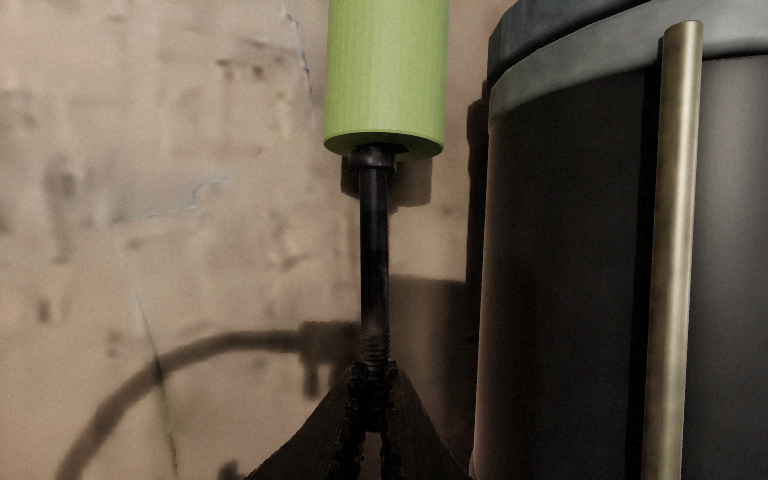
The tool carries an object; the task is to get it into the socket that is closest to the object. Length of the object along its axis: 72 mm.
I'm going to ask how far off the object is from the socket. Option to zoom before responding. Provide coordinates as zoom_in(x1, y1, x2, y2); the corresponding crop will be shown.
zoom_in(240, 100, 520, 380)
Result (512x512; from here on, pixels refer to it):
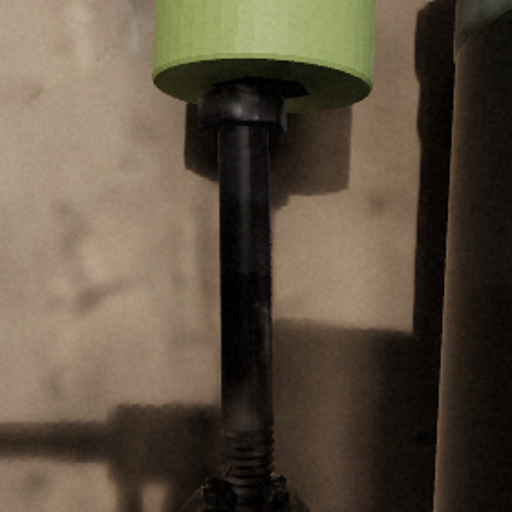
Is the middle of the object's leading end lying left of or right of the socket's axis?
Left
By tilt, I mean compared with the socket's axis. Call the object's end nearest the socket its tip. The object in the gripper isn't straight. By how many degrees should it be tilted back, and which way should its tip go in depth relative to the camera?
3°, tip toward the camera
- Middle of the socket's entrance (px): (262, 89)
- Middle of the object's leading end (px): (242, 95)
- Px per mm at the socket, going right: 6.8
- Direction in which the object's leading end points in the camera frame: [-0.02, -1.00, 0.06]
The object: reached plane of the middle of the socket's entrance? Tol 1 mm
Yes
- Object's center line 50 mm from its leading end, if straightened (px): (228, 437)
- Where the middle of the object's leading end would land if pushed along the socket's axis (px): (243, 88)
